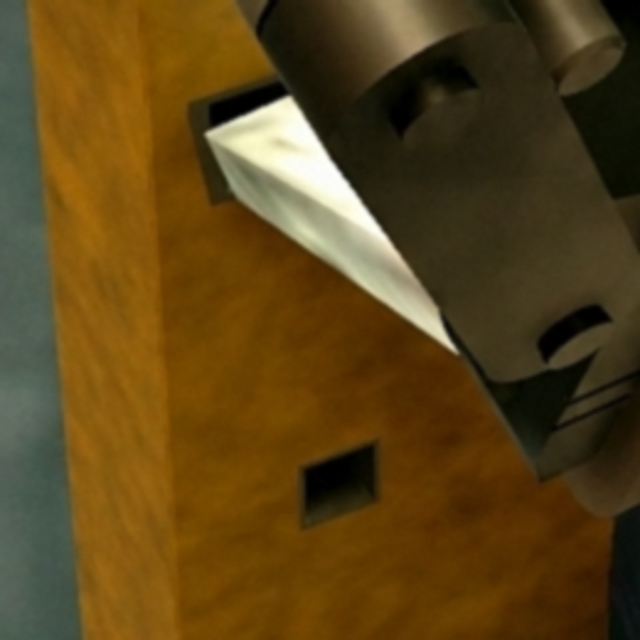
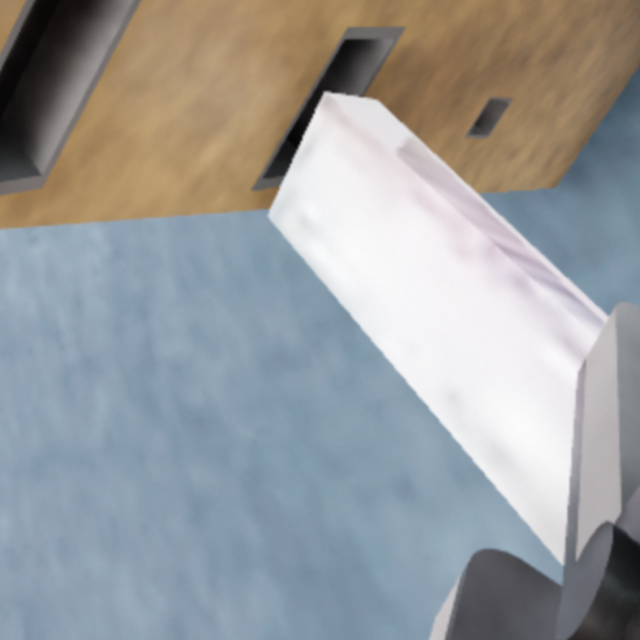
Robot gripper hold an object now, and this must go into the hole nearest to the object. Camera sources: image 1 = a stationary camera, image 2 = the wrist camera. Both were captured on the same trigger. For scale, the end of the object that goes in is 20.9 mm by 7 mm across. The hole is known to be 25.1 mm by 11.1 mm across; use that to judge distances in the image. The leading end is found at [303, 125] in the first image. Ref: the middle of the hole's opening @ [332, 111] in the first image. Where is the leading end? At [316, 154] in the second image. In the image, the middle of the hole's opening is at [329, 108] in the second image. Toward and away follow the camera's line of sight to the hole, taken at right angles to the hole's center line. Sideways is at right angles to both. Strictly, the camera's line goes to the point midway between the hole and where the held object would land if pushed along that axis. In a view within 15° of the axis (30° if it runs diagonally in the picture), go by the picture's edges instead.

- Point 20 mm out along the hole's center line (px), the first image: [433, 236]
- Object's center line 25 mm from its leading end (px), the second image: [419, 264]
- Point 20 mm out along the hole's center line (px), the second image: [425, 199]
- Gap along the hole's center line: 4 mm
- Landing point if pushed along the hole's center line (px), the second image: [298, 136]
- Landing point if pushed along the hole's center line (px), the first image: [283, 100]
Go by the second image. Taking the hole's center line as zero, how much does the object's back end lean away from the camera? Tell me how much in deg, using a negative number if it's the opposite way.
-15.9
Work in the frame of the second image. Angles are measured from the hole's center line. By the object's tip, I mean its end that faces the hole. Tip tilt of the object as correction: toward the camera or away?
As correction, the tip should be tilted 15.9° toward the camera.
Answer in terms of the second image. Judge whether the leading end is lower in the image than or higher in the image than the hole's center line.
Lower
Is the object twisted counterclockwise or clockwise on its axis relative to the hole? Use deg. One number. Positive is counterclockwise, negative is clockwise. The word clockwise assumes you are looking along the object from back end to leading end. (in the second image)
+1.4
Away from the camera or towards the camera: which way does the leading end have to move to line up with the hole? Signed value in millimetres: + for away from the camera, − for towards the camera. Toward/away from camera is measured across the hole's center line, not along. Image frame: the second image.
+1
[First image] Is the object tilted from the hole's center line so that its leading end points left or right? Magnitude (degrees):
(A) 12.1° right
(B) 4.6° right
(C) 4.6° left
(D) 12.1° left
D
